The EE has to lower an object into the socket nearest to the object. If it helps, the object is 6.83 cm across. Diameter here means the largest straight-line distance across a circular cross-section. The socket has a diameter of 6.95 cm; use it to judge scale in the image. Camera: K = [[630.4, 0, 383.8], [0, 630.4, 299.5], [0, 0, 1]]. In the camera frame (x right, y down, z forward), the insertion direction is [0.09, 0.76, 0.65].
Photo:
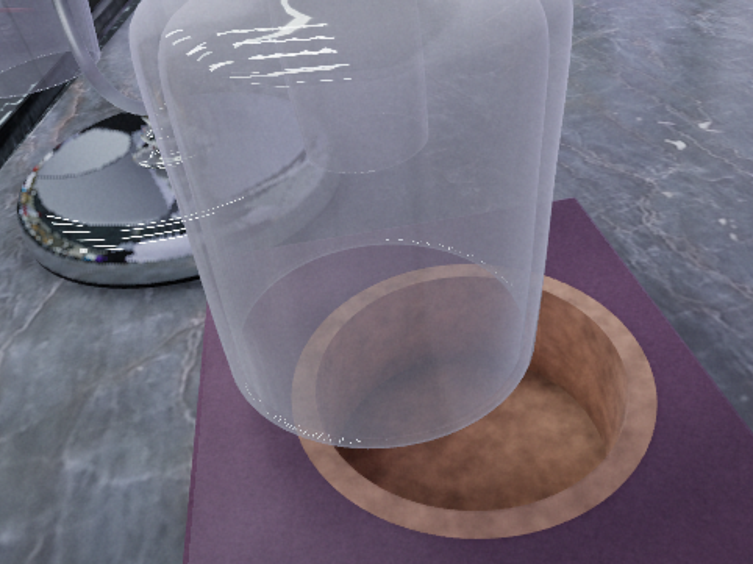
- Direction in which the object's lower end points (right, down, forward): [0.07, 0.77, 0.64]
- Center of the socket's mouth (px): [467, 372]
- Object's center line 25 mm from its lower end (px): [371, 234]
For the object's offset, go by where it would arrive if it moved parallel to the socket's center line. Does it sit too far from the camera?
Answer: Yes.
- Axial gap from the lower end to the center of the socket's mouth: 10.7 mm
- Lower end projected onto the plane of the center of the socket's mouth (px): [385, 359]
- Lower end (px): [380, 326]
